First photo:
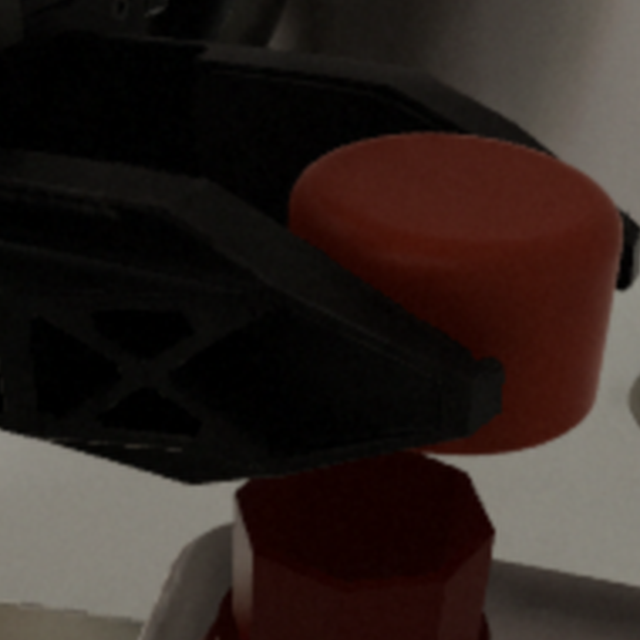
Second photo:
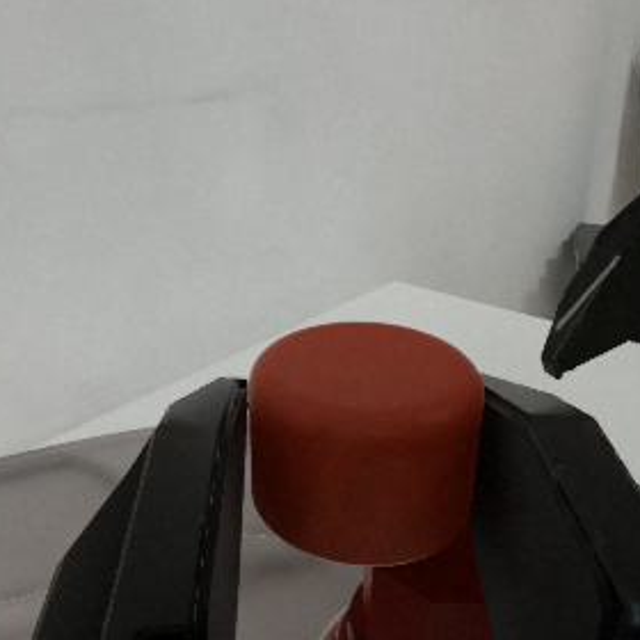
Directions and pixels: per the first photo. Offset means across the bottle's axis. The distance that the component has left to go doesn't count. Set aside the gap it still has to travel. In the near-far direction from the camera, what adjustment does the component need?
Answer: Move it nearer the camera.
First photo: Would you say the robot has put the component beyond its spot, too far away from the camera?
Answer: Yes
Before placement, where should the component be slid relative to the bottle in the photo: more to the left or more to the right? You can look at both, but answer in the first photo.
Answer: It should be slid more to the left.
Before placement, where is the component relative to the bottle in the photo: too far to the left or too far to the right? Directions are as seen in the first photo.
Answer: It's too far to the right.
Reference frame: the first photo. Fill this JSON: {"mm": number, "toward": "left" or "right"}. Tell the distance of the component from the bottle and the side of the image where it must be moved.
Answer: {"mm": 5.8, "toward": "left"}
